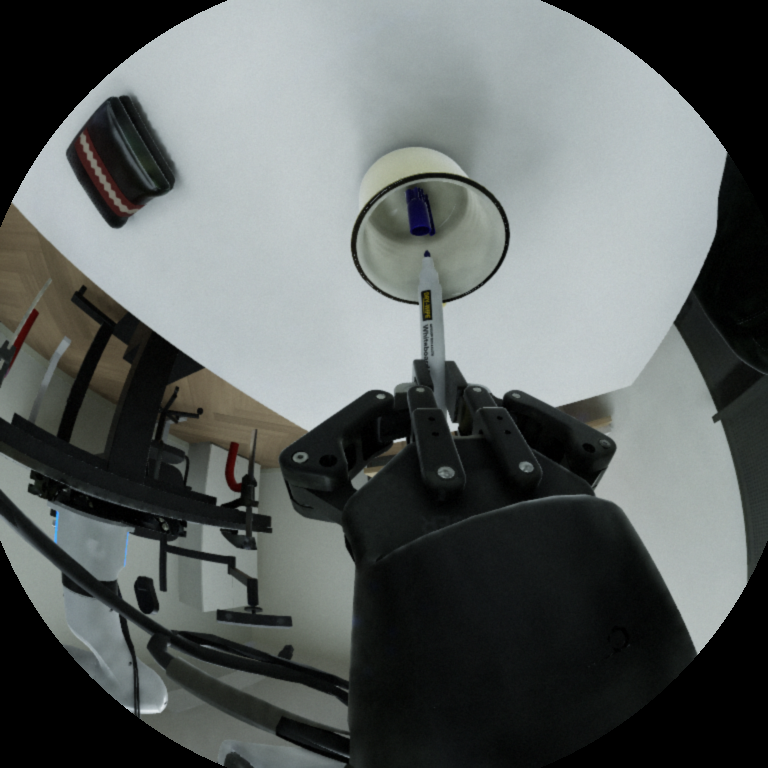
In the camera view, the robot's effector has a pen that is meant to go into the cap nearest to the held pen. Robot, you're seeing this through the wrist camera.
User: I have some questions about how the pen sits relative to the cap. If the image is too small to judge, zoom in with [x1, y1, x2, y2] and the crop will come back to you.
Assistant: [380, 180, 480, 280]
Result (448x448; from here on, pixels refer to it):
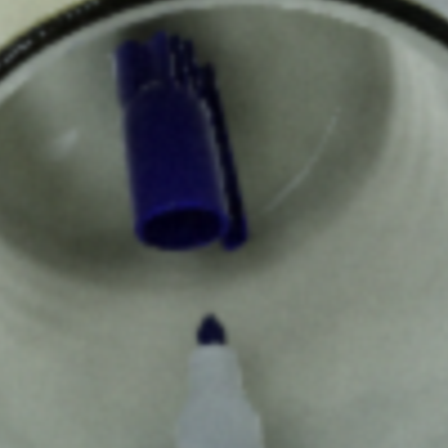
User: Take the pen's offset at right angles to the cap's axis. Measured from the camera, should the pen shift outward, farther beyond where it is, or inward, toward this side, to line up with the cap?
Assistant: Outward
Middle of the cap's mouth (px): [182, 228]
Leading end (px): [209, 315]
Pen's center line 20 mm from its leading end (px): [218, 427]
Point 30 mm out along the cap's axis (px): [206, 390]
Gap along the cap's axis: 19.4 mm
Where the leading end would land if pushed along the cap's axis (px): [193, 212]
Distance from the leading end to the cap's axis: 5.2 mm
